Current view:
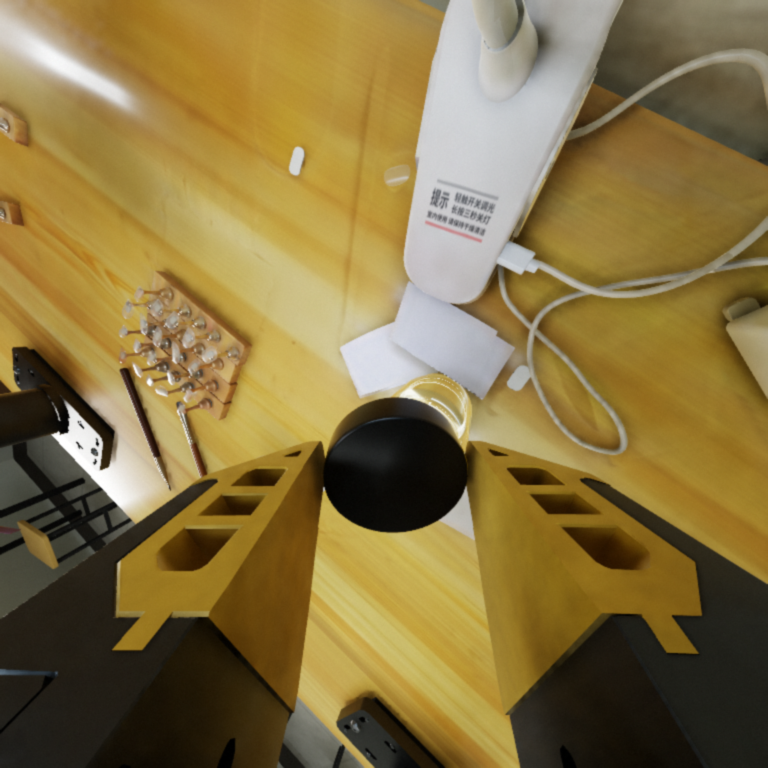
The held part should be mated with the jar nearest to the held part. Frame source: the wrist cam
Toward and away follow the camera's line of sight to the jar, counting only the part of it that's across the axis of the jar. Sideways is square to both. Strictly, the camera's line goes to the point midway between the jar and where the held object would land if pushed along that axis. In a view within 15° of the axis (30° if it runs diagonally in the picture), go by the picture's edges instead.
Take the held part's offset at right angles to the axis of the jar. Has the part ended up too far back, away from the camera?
No

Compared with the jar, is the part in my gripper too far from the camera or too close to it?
It's too close to the camera.

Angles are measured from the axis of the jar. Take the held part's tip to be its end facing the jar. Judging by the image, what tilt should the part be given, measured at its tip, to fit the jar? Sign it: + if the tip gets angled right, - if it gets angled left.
24°

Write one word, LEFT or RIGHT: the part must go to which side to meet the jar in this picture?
RIGHT
